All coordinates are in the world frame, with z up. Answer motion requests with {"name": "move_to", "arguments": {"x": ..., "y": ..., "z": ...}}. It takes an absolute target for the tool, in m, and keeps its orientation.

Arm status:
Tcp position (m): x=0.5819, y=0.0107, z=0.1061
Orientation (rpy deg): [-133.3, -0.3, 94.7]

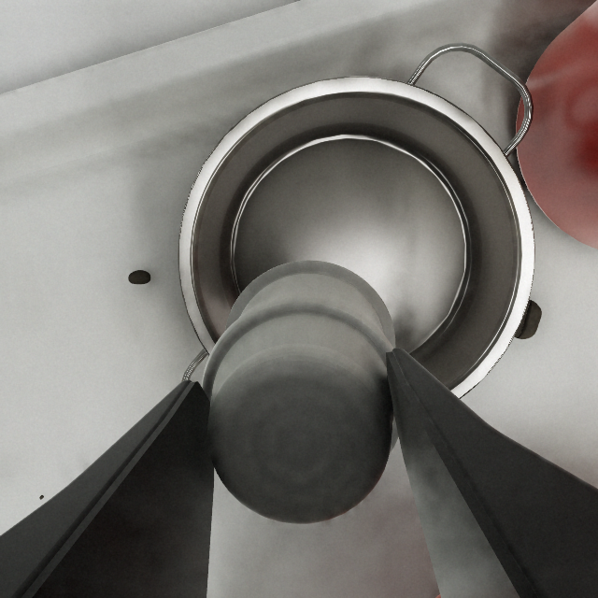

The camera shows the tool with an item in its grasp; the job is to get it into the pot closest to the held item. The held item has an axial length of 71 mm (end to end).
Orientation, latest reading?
[-133.3, -0.3, 94.7]
